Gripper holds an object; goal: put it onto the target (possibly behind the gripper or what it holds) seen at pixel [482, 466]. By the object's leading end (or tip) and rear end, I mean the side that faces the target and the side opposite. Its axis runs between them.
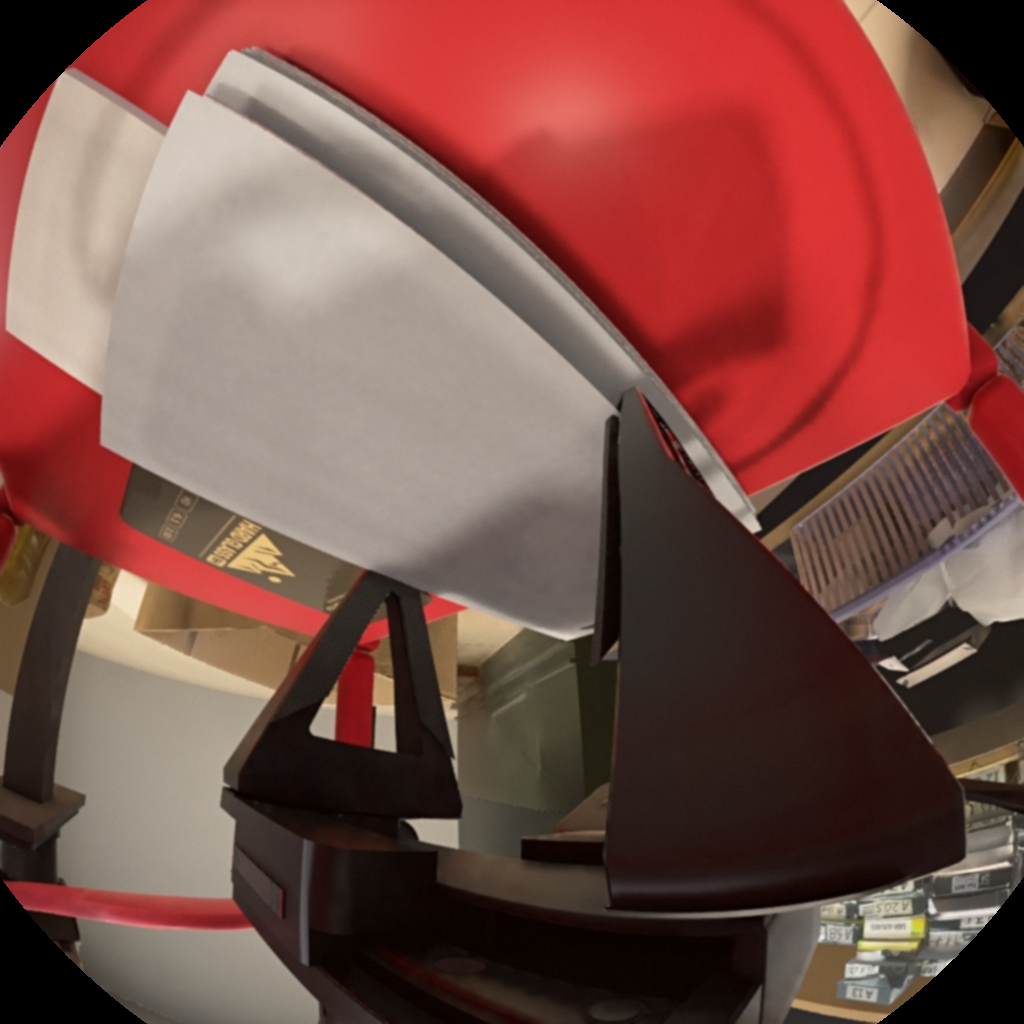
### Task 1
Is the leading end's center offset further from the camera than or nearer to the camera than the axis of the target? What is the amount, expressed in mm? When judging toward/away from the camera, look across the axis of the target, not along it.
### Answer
Further, 9 mm
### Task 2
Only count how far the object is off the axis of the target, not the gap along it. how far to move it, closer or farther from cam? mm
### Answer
closer, 9 mm
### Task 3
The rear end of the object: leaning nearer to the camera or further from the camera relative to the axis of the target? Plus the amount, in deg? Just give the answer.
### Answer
0°
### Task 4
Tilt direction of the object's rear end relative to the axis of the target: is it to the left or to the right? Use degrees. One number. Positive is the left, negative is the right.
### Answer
1
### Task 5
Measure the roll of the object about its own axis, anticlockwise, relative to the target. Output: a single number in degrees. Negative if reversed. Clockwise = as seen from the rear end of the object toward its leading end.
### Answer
-1
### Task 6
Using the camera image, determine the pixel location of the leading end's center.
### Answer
x=484, y=521
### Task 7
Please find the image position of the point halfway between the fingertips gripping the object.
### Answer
x=496, y=509
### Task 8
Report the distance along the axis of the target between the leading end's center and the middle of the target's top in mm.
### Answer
10 mm
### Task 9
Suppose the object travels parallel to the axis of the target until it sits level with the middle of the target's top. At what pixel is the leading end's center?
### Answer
x=484, y=488
